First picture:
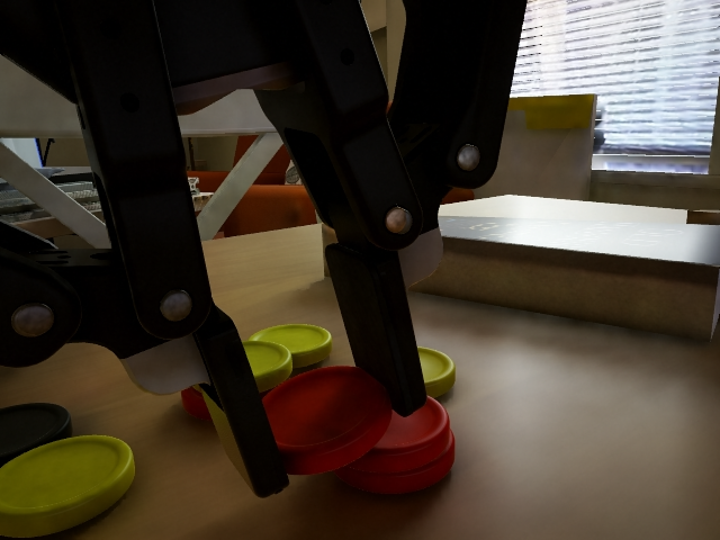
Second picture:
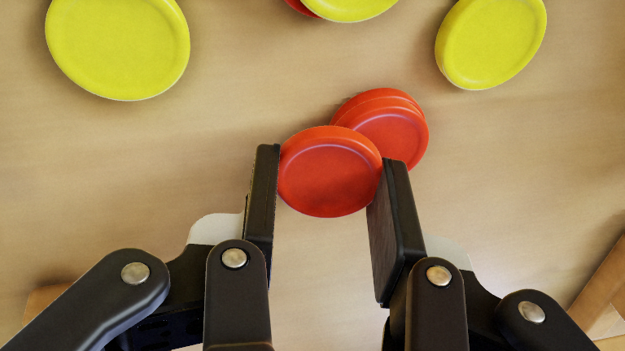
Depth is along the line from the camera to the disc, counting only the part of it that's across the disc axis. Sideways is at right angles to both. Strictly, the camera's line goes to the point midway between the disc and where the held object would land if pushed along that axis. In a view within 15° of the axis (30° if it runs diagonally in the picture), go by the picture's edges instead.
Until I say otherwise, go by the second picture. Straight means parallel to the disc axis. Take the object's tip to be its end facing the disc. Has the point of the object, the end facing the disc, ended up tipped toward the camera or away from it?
Away from it

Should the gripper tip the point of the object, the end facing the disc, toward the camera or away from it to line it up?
Toward the camera

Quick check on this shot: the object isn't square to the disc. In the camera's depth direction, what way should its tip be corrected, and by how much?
Toward the camera, 5°

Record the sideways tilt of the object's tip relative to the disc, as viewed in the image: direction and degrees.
Right, 12°

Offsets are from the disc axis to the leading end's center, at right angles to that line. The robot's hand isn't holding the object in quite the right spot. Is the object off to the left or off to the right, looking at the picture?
It's off to the left.

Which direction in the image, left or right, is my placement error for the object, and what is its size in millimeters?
Left, 16.6 mm

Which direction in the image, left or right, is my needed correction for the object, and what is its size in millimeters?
Right, 16.6 mm
